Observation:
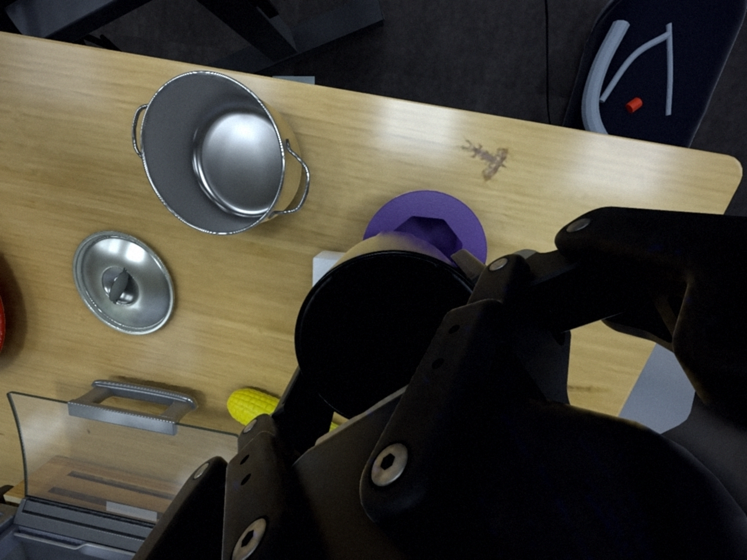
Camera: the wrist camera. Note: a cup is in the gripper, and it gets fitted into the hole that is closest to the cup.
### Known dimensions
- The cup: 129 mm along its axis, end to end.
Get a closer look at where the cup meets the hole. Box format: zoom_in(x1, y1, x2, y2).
zoom_in(340, 190, 570, 420)
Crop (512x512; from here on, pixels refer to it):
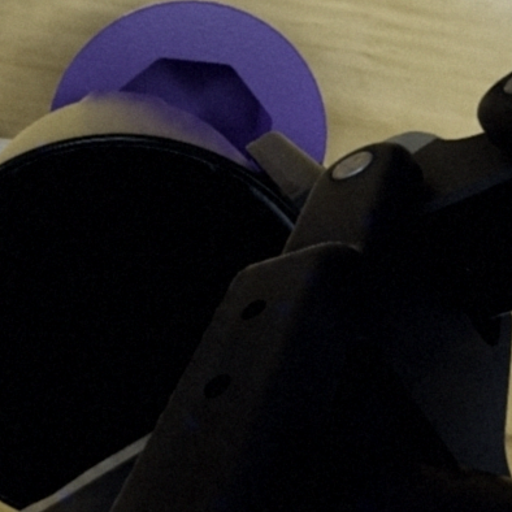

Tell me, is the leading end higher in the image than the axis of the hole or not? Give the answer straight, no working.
no

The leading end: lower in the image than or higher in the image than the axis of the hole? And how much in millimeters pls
lower, 3.4 mm

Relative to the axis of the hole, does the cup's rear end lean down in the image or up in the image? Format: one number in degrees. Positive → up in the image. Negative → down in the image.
0

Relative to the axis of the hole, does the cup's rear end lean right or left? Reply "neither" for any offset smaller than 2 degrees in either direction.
right

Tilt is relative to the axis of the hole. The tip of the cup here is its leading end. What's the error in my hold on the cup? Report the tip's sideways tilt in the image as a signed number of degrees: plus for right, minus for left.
-4°

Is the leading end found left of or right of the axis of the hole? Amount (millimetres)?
left, 22.2 mm

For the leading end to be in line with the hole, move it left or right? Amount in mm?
right, 22.2 mm
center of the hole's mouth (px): (183, 144)
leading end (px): (118, 164)
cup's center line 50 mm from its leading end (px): (118, 209)
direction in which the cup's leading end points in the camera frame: [0.06, -0.30, 0.95]
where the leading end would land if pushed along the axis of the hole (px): (122, 151)
